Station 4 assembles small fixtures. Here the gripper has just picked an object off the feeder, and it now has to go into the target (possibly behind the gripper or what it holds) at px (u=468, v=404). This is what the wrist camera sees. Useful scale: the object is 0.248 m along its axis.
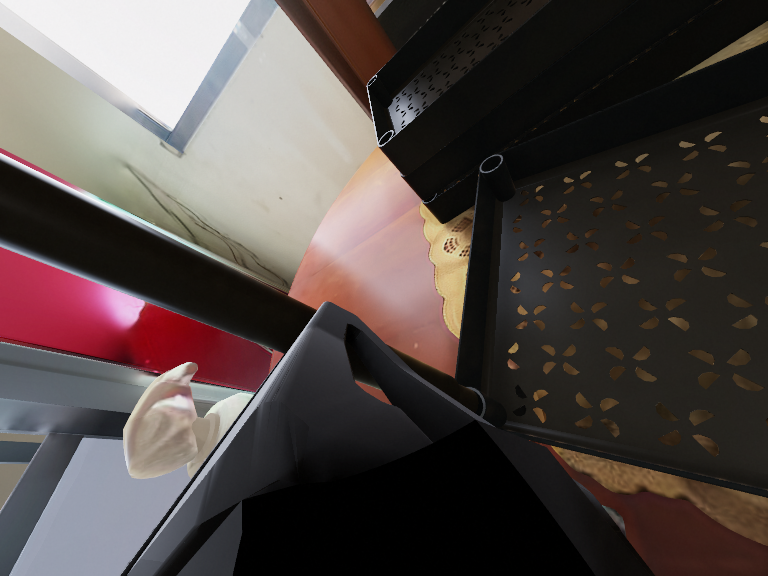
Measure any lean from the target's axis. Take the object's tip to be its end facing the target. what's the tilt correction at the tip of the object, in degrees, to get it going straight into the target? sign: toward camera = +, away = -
-12°
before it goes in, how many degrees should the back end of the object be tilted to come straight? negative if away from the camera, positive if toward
+12°
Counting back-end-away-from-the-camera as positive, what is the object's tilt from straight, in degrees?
12 degrees
